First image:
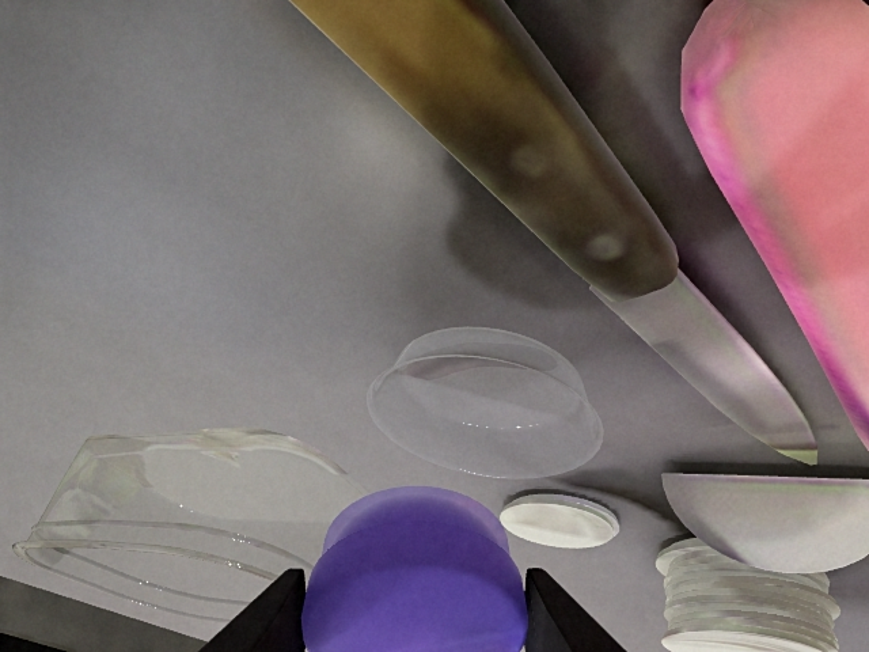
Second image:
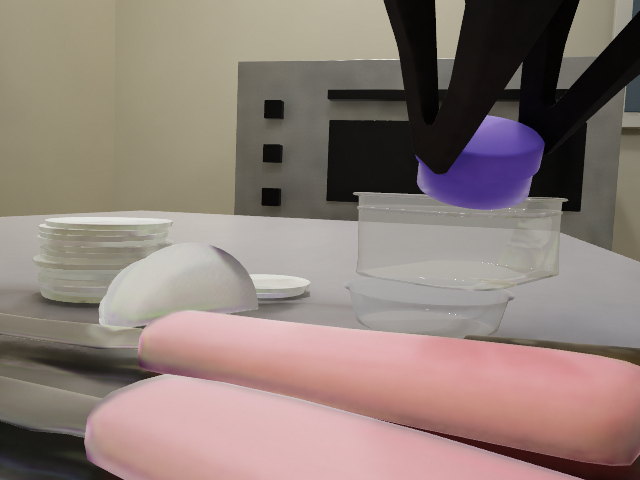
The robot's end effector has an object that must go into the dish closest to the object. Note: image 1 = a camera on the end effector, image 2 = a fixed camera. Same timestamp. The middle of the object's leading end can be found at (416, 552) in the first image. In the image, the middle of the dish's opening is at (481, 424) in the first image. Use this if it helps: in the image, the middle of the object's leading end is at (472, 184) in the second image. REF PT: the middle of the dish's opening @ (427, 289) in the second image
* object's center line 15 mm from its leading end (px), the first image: (415, 620)
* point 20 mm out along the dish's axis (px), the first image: (468, 499)
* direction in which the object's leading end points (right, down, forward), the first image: [-0.01, -0.49, 0.87]
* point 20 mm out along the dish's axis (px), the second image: (430, 233)
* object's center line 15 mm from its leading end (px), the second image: (478, 143)
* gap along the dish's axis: 37.6 mm
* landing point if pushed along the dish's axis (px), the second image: (465, 293)
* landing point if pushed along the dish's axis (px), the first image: (449, 396)
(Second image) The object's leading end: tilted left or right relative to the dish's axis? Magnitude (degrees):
left, 5°
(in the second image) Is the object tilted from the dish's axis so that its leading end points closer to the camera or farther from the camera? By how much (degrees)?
farther, 25°
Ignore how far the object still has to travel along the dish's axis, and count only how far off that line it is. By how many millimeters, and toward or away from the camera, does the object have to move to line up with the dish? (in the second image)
3.4 mm away from the camera.
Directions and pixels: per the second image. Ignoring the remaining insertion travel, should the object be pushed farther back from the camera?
Yes.
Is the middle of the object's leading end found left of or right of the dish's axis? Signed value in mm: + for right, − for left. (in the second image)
13.2
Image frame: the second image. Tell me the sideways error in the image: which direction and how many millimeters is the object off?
Right, 13.2 mm
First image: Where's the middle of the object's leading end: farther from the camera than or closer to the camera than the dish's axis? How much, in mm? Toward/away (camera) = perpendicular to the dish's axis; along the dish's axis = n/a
closer, 10.3 mm
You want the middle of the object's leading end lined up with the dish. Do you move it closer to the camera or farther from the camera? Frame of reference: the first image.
farther
